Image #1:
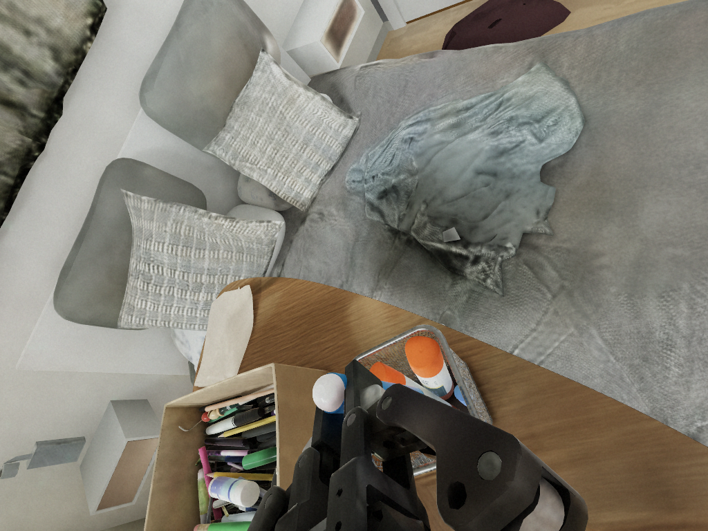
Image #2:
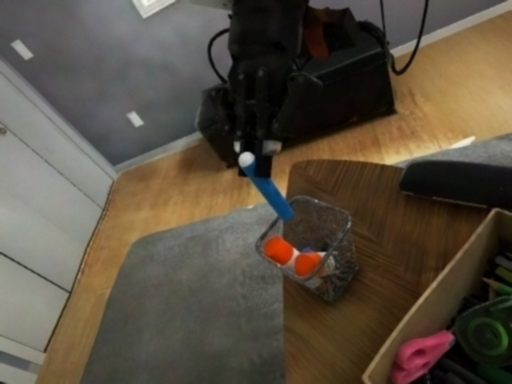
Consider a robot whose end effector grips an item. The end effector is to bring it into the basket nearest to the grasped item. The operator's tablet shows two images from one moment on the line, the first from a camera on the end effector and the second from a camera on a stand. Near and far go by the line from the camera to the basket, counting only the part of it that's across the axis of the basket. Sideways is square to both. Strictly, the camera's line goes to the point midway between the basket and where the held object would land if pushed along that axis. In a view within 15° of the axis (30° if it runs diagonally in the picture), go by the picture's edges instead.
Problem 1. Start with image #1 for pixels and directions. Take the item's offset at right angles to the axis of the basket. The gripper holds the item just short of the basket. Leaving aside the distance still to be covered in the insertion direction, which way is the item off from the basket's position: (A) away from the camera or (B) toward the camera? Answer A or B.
B
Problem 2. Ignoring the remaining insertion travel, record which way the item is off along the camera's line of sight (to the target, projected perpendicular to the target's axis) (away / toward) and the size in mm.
Toward, 17 mm
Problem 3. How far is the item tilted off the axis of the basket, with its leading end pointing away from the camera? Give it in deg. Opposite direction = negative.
0
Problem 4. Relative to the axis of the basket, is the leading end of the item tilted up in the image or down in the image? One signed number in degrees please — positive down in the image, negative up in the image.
1
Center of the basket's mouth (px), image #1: [404, 399]
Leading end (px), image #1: [414, 399]
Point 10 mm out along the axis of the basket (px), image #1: [399, 398]
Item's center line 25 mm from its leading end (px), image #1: [398, 398]
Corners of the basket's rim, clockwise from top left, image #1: [347, 365], [431, 323], [485, 446], [376, 480]
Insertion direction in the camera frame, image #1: [0.56, 0.35, 0.75]
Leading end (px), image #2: [287, 215]
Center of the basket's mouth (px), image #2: [300, 233]
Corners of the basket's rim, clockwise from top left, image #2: [296, 194], [352, 217], [304, 281], [253, 248]
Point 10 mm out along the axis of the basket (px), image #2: [296, 228]
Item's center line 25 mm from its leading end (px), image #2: [278, 202]
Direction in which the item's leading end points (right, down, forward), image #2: [0.48, 0.61, 0.63]
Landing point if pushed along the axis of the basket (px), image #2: [293, 224]
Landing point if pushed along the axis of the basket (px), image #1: [425, 400]
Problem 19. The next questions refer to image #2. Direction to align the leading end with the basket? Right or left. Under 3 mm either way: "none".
none
